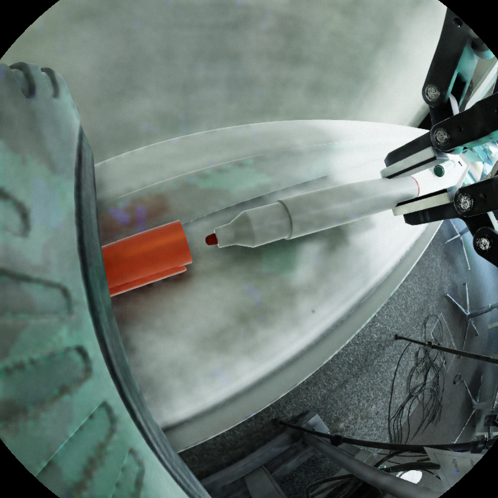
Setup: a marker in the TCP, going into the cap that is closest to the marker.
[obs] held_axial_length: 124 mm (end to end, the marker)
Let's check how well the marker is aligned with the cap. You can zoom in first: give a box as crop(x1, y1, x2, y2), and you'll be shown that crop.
crop(150, 170, 280, 300)
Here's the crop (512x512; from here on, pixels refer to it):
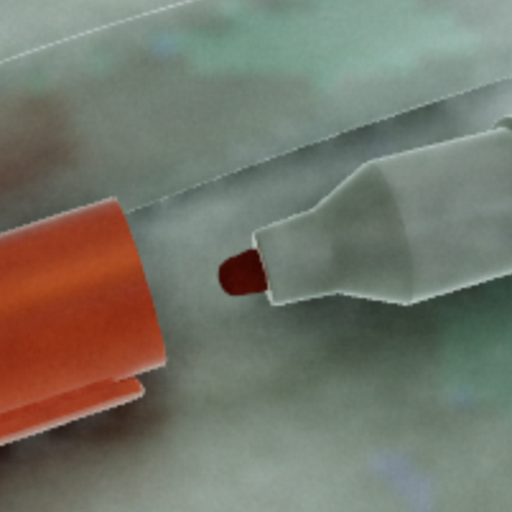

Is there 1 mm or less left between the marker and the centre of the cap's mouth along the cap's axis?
no

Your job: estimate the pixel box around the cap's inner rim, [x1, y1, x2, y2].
[116, 207, 162, 354]

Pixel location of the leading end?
(219, 281)

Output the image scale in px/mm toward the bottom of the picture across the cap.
11.0

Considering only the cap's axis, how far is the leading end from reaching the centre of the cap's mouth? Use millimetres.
6.8 mm

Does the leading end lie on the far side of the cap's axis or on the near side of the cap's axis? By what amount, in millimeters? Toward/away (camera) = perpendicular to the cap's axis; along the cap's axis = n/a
Hard to tell from this view: somewhere between 10.0 mm to the near side and 2.0 mm to the far side. A closer look or another angle would help.

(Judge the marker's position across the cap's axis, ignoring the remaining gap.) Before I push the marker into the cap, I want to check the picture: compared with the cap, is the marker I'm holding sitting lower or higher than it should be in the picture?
lower

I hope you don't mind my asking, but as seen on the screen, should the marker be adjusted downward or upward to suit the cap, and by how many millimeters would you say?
Upward, 2.2 mm

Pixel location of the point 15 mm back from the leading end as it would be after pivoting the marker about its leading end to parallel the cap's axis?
(368, 235)

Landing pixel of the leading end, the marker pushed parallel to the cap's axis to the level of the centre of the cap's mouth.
(148, 304)

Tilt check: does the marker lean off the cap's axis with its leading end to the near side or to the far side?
far side

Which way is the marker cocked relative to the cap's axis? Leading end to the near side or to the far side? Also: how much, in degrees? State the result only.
8° to the far side
